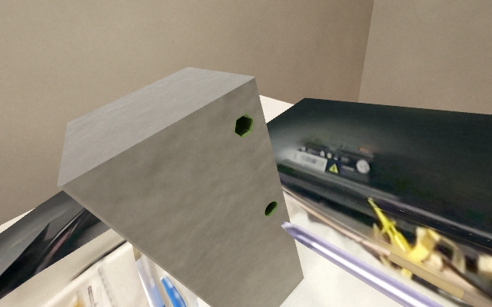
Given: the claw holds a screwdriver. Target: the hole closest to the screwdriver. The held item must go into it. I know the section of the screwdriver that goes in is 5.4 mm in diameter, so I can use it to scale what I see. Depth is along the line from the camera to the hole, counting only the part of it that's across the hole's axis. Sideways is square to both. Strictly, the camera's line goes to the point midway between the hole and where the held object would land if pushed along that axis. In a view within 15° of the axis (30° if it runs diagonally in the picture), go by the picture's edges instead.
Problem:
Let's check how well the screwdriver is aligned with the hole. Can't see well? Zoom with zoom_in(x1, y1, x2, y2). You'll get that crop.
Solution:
zoom_in(260, 197, 370, 307)
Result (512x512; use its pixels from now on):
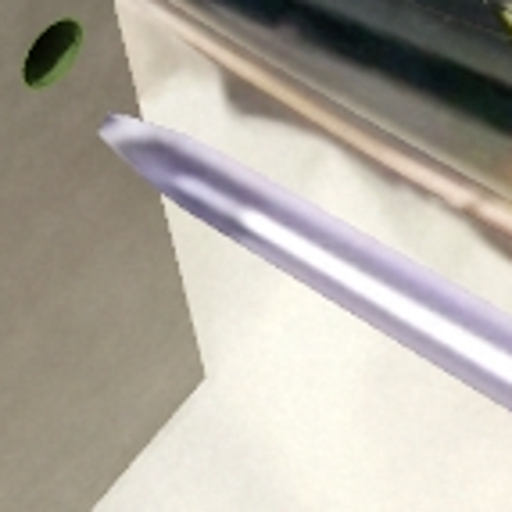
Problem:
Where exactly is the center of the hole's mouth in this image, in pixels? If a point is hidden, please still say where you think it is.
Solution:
x=53, y=53
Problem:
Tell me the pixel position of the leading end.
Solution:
x=106, y=123
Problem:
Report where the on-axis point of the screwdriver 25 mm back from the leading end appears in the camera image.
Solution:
x=425, y=311
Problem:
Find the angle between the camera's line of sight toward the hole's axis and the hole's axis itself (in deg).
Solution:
58.7 degrees
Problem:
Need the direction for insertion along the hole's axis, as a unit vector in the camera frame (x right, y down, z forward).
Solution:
[-0.59, -0.36, 0.72]
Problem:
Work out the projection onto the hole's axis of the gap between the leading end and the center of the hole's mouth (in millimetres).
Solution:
5 mm
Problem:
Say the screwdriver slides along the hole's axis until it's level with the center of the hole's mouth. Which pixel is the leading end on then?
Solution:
x=61, y=86
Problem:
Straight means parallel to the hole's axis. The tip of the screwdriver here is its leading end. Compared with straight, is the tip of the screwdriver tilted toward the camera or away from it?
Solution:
The tip is tilted 10.6° toward the camera.
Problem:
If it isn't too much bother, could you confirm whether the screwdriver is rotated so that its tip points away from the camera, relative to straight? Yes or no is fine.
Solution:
No
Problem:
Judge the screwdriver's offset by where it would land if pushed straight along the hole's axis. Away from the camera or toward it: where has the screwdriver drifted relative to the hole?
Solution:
Away from it
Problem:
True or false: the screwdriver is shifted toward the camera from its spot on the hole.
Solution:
False
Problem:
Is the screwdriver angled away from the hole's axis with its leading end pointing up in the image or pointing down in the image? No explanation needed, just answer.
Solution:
Down
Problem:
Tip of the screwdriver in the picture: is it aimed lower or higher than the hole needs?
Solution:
lower
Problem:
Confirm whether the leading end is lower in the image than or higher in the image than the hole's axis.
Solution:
Lower
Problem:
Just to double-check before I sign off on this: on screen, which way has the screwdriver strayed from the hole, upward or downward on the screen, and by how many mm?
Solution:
Downward, 2 mm
